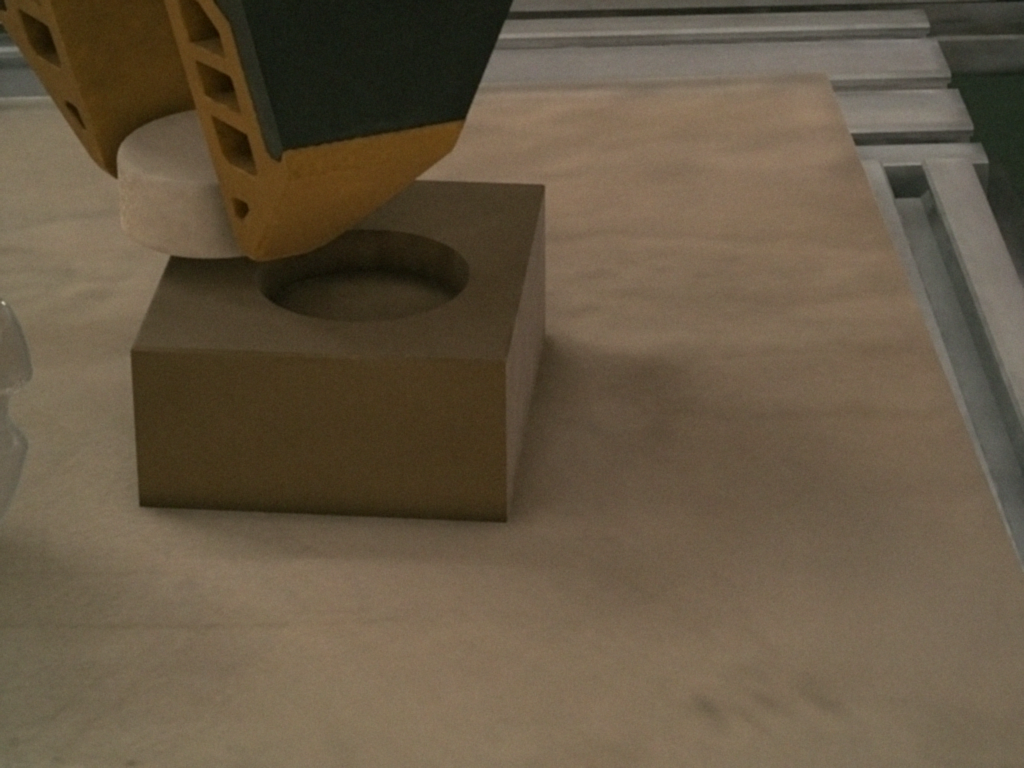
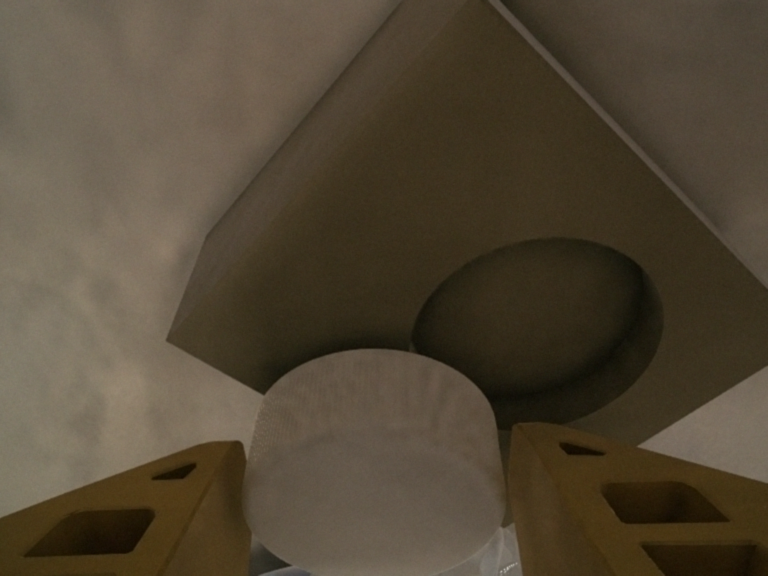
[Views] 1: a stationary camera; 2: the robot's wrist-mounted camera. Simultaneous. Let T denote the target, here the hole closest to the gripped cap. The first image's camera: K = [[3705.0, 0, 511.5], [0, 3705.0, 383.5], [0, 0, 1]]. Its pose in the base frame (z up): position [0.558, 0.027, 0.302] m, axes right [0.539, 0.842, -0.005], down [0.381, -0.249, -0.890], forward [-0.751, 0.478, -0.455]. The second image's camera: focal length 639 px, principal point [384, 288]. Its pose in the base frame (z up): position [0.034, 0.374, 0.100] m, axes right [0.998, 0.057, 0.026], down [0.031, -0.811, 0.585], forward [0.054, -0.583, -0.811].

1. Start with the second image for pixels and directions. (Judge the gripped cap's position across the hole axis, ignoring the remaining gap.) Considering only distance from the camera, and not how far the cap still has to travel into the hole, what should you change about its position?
Move it closer to the camera
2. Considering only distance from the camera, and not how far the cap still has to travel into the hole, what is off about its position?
It is too far from the camera
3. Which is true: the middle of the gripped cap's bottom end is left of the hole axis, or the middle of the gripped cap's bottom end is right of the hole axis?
Left
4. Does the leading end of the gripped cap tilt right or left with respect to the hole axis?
Right
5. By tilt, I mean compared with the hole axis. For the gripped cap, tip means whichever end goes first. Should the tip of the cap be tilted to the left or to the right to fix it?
The tip should be tilted to the left.
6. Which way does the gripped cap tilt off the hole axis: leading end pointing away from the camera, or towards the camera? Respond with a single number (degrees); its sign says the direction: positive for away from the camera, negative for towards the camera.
-1
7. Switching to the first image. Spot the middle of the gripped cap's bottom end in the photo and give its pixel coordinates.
[225, 215]
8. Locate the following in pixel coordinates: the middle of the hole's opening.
[362, 274]
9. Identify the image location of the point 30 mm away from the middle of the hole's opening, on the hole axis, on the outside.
[358, 112]
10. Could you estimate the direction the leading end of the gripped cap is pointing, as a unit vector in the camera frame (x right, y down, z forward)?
[0.04, 0.90, 0.44]
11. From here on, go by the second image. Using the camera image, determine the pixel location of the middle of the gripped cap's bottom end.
[375, 437]
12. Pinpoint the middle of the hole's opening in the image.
[535, 345]
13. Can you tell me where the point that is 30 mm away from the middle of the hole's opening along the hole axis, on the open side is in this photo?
[595, 527]
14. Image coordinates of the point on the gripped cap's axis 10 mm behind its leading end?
[374, 494]
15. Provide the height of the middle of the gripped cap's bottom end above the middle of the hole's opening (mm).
5.8 mm
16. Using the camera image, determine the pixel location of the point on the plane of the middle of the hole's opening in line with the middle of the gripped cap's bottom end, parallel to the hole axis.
[374, 408]
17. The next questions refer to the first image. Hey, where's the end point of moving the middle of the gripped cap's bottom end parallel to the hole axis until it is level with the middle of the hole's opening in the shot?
[226, 246]
